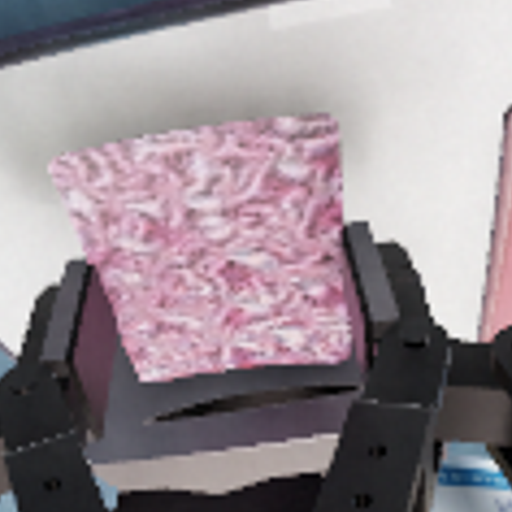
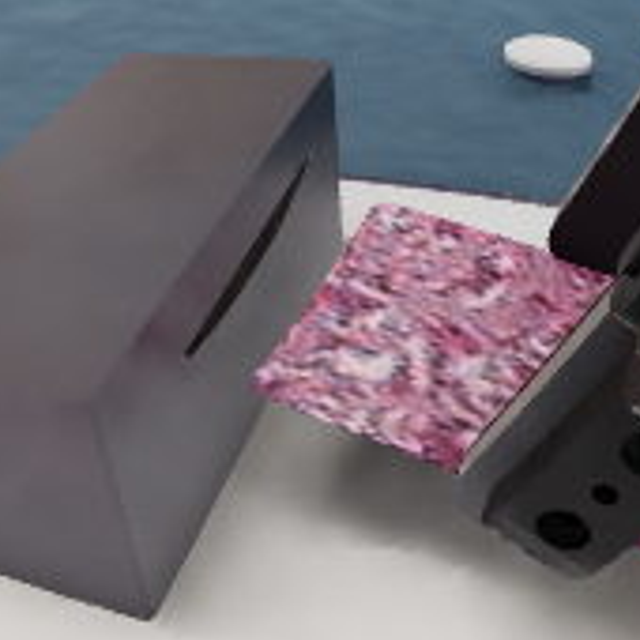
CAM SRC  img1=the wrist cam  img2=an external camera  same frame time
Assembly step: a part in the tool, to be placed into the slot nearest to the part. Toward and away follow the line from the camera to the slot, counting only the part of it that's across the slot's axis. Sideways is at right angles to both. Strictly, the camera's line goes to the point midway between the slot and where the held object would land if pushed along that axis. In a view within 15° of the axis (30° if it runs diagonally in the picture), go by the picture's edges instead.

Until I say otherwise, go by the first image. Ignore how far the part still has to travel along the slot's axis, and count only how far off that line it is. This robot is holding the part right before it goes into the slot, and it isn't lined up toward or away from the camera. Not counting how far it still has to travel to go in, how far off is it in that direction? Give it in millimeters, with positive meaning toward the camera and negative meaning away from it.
-5 mm
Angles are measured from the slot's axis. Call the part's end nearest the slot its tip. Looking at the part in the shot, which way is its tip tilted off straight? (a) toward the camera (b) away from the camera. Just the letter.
a
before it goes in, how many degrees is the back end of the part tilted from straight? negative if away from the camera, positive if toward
-5°
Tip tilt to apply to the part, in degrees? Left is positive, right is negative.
-8°
